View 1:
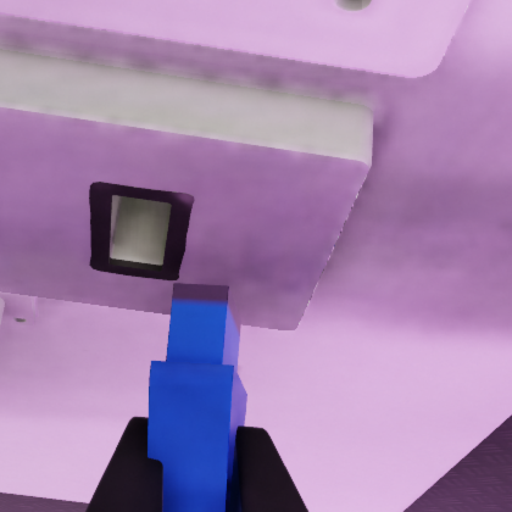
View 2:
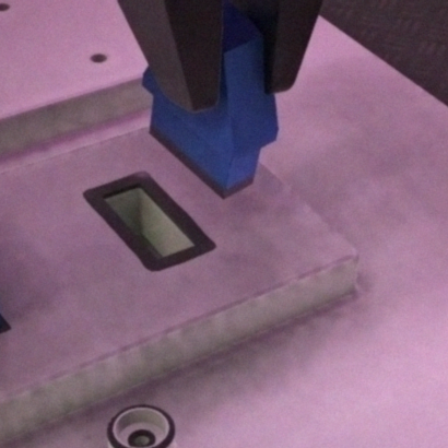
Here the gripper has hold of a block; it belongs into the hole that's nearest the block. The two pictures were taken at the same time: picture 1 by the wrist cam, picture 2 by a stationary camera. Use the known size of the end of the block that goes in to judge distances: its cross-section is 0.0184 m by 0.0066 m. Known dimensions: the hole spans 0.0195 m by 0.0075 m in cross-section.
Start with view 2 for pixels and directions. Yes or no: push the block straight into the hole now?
No. Tilt the block's back end 7° left and 8° farther from the camera, pivoting on its leading end. Turn it 11° clockwise, as seen from its back end. Move the block 9 mm left and 5 mm closer to the camera. Then push it straight in.

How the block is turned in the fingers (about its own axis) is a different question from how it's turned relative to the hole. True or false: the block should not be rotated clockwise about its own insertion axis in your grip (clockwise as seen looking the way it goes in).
False

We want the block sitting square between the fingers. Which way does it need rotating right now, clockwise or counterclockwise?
It needs rotating clockwise, by 14°.

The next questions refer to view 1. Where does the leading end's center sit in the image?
[209, 302]

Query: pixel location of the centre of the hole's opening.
[138, 235]

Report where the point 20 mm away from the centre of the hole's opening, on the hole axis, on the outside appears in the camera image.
[114, 382]

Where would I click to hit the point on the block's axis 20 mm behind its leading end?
[195, 465]

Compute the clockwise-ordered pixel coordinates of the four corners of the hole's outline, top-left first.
[110, 194], [172, 203], [162, 272], [107, 264]

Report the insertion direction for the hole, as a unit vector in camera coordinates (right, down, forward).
[0.09, -0.87, 0.48]

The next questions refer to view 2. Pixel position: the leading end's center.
[200, 157]

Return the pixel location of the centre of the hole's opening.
[148, 219]

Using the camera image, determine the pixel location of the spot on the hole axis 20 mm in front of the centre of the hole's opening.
[143, 113]

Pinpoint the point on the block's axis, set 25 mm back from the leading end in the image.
[222, 30]

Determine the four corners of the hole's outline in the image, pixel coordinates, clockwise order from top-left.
[100, 195], [139, 182], [198, 244], [157, 259]

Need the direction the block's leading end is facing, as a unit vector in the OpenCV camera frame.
[-0.15, 0.63, 0.76]

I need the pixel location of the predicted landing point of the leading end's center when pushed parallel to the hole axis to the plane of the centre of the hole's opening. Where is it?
[200, 198]

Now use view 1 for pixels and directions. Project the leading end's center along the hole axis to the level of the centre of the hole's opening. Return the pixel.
[216, 245]
